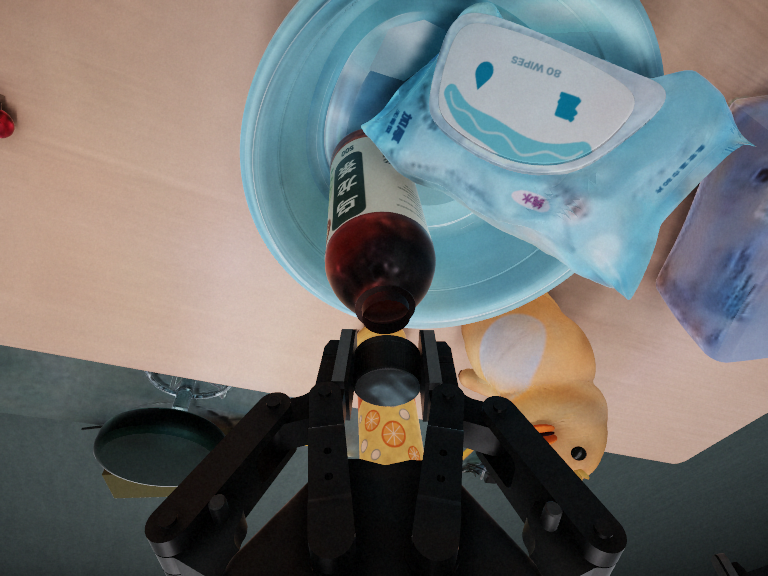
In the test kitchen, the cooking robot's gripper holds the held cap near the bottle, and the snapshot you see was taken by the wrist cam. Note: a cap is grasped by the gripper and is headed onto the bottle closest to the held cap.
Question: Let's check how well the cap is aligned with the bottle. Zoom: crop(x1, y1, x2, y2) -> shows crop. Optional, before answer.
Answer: crop(300, 240, 460, 400)
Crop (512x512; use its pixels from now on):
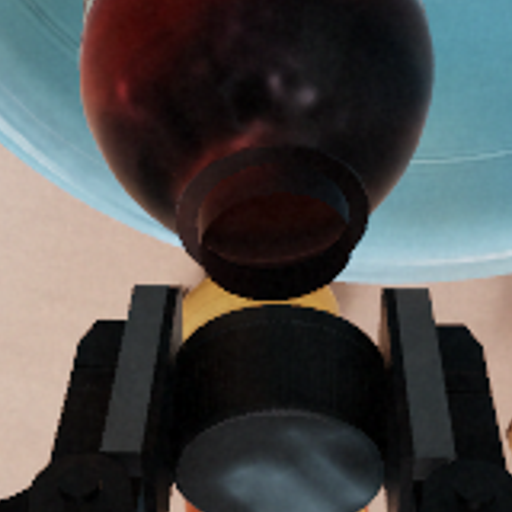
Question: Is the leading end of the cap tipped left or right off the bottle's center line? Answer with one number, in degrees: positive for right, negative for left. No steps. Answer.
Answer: 5
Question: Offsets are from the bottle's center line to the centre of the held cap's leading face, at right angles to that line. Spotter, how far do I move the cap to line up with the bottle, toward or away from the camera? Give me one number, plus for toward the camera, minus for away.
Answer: -1.8 mm
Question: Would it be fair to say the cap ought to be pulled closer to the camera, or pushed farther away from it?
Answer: pushed
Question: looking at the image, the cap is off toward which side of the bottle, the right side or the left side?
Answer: the left side
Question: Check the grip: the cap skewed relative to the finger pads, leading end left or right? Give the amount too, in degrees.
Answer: 0 degrees
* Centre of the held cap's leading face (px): x=279, y=374
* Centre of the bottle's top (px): x=273, y=219
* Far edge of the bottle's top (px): x=280, y=286
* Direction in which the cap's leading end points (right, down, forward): [0.02, -0.67, 0.75]
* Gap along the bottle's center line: 33.7 mm
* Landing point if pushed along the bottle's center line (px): x=262, y=213
